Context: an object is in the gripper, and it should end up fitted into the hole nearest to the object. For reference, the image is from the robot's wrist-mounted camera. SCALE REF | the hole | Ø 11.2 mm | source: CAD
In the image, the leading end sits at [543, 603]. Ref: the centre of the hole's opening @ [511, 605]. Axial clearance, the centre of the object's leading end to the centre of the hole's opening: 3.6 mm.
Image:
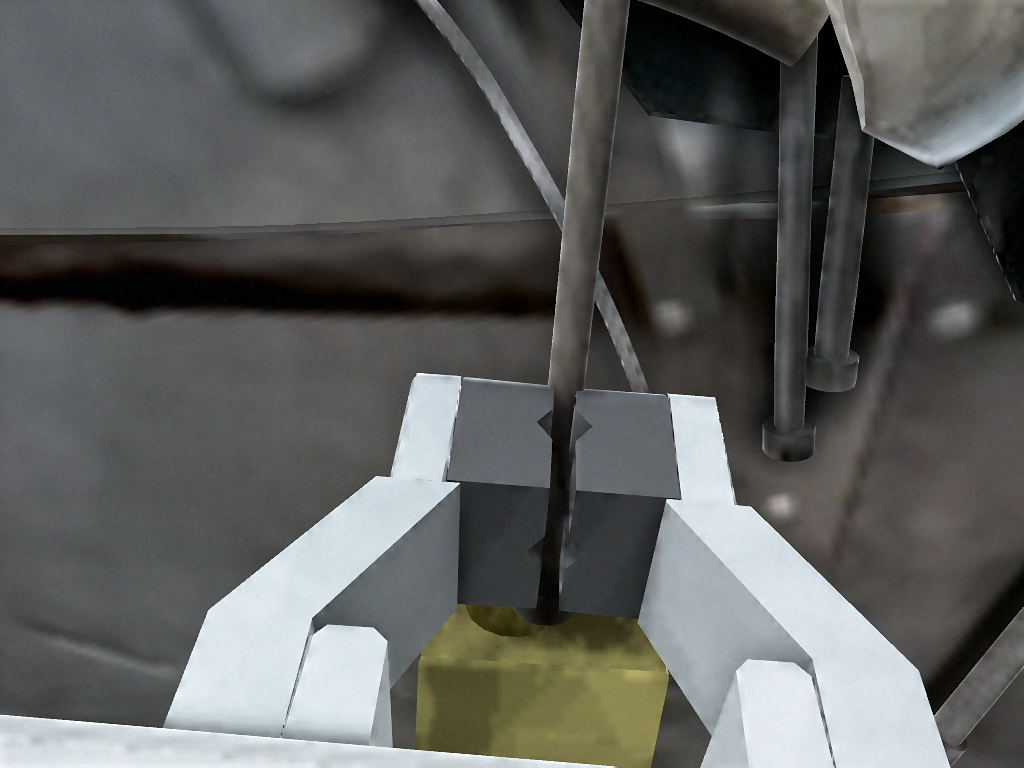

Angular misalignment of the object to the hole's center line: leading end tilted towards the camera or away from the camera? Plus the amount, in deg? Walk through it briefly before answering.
If it were straight, the object would be seen about 50° from end-on
It's seen about 49° from end-on
Its back end leans 50 - 49 = 1° towards the camera, so its leading end points away from the camera
Final answer: Away, 1°

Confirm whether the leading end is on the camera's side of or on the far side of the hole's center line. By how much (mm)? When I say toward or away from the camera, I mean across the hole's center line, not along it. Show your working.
Leading end at [543, 603], hole at [511, 605]
Gap along the axis ≈ 3.6 mm
Pushed straight in, it lands at [540, 626]
Its miss has a component of 17.9 px towards the camera
Scale that way ≈ 5.51 px/mm
Offset = 17.9 / 5.51 = 3.2 mm
Final answer: Camera's side, 3.2 mm

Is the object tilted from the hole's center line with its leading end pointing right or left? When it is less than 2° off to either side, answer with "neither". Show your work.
Leading end at [543, 603]
50 mm back along its center line: [588, 188]
If it were straight, that would be at [592, 185]
The difference has a component of 4.0 px left
At about 10.73 px/mm, that's 4.0 / 10.73 = 0.4 mm
Its back end leans asin(0.4 / 50) = 0° that way
Final answer: neither
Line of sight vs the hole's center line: 50°
